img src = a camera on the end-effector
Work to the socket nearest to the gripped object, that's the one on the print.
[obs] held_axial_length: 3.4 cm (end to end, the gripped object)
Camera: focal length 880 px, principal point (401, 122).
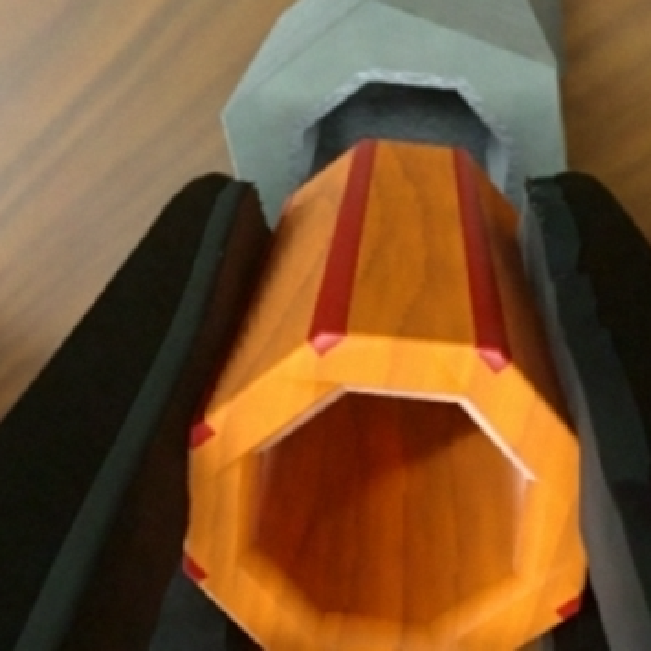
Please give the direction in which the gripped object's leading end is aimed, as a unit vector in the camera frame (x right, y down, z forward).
[0.02, -0.26, 0.97]

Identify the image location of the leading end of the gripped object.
(402, 256)

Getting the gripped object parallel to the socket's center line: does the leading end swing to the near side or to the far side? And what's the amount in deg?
6 deg to the near side

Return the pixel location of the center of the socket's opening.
(402, 180)

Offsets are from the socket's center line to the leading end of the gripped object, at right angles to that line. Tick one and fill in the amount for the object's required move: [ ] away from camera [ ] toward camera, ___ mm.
Away from camera, 2 mm

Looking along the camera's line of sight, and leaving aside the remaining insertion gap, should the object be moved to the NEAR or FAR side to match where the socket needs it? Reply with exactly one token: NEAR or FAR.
FAR

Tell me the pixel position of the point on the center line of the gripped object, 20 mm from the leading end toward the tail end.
(396, 377)

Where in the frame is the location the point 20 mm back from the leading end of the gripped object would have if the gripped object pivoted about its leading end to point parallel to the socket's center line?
(395, 406)

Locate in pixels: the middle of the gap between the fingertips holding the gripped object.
(396, 236)

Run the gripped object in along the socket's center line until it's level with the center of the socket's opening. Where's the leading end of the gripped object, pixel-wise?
(406, 164)
